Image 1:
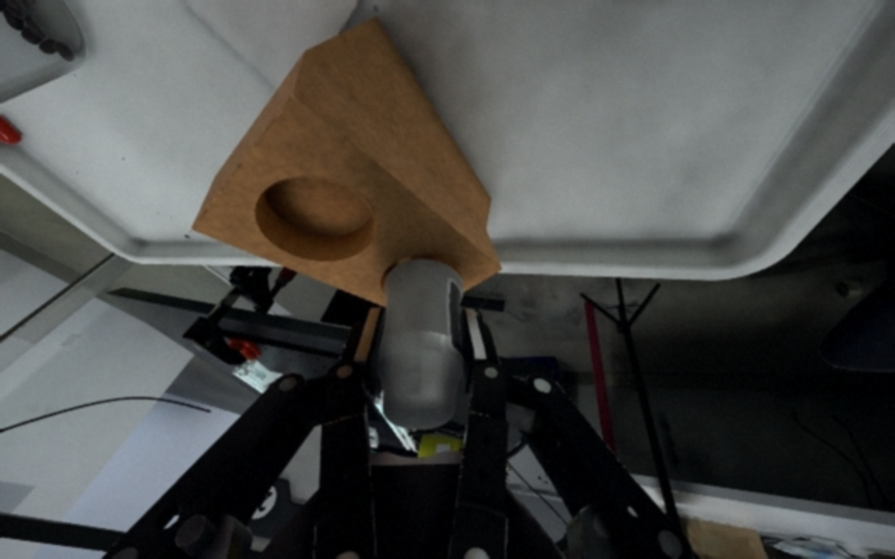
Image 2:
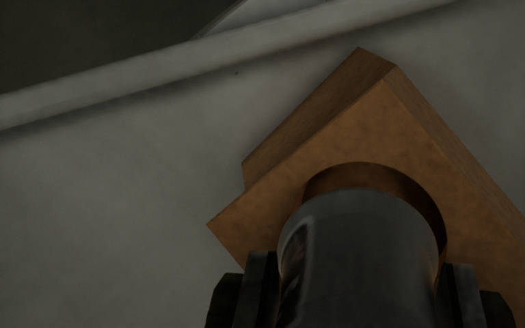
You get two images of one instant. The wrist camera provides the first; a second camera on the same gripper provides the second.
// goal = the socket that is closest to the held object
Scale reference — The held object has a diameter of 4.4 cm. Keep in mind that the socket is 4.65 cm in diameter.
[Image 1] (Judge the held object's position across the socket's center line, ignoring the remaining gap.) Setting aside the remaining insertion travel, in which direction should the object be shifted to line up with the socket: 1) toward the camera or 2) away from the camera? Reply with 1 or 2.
2

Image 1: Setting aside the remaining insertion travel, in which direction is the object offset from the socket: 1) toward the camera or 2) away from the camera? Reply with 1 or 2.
1

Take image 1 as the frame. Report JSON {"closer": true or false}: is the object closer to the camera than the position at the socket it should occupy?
{"closer": true}

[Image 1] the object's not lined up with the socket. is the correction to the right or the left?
to the left

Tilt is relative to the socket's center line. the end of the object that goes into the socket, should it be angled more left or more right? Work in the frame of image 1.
left

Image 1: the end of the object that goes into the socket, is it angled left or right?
right

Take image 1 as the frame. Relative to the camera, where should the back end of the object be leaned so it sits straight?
Away from the camera

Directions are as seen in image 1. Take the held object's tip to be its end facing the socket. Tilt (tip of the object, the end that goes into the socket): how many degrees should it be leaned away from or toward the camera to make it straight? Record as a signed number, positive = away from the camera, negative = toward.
-10°

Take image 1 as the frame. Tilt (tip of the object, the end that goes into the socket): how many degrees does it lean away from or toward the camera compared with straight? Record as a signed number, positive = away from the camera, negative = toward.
10°
